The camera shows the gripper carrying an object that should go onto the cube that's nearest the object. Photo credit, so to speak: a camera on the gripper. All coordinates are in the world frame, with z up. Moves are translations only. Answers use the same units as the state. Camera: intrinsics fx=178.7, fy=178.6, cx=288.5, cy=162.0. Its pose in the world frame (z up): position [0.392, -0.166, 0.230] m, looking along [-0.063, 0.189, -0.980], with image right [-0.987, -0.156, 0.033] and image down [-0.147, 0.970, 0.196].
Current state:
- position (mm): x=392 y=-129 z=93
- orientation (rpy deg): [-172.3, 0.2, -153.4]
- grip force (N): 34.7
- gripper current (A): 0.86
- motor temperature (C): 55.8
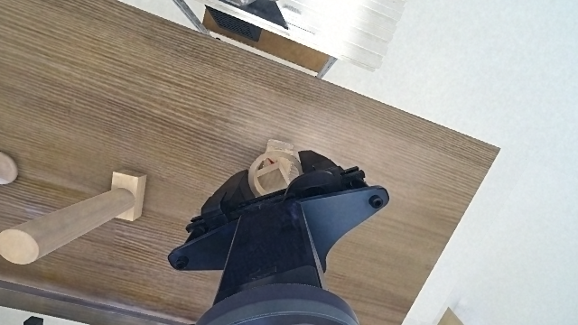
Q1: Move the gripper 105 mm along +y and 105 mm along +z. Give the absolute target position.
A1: x=392 y=-24 z=198
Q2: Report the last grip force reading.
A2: 34.7 N
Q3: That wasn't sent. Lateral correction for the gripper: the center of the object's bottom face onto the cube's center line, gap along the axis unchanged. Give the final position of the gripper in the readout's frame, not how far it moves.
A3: x=396 y=-113 z=93
